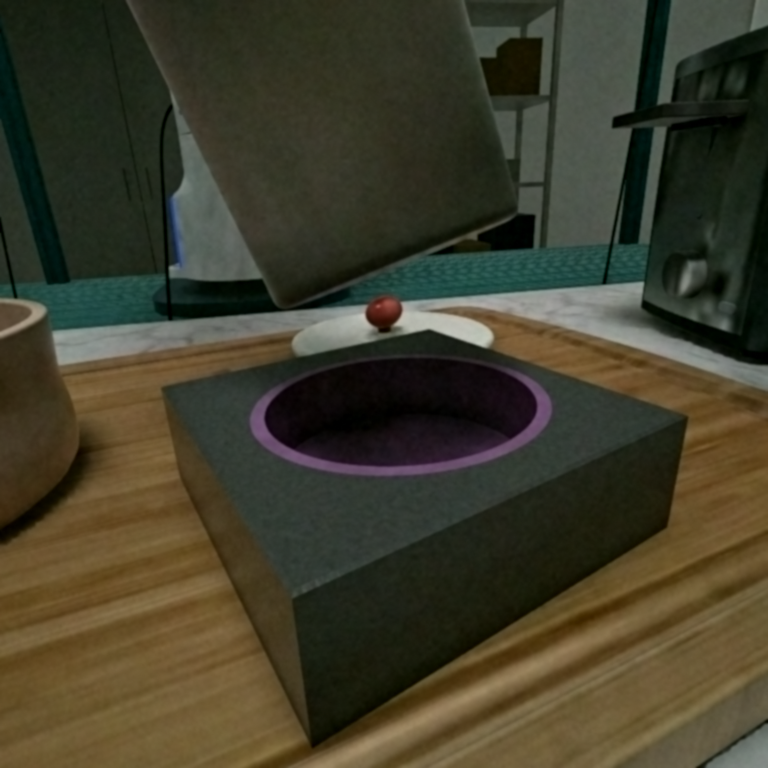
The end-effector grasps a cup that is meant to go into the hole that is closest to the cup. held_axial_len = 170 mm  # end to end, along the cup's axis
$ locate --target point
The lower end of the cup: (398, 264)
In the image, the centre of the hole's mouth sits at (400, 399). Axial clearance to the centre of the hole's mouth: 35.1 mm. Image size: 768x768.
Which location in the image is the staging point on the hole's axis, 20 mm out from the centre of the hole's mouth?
(398, 330)

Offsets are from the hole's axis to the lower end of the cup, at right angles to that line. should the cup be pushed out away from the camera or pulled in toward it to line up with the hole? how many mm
pulled in toward the camera, 15.1 mm

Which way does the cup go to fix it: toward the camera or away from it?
Toward the camera, 15.1 mm.

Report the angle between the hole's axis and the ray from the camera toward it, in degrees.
67°

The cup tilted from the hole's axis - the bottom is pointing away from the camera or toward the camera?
toward

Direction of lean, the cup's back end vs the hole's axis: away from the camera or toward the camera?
away

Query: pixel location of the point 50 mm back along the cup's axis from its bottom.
(330, 85)

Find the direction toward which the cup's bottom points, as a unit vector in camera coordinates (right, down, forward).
[0.37, 0.91, 0.18]

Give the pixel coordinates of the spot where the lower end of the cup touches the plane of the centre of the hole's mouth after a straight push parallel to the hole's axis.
(401, 380)

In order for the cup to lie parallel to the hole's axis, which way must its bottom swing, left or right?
left

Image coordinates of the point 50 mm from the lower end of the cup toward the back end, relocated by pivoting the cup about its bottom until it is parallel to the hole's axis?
(391, 60)

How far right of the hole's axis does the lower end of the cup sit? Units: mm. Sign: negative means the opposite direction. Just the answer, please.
0.4

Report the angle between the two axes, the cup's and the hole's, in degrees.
21°
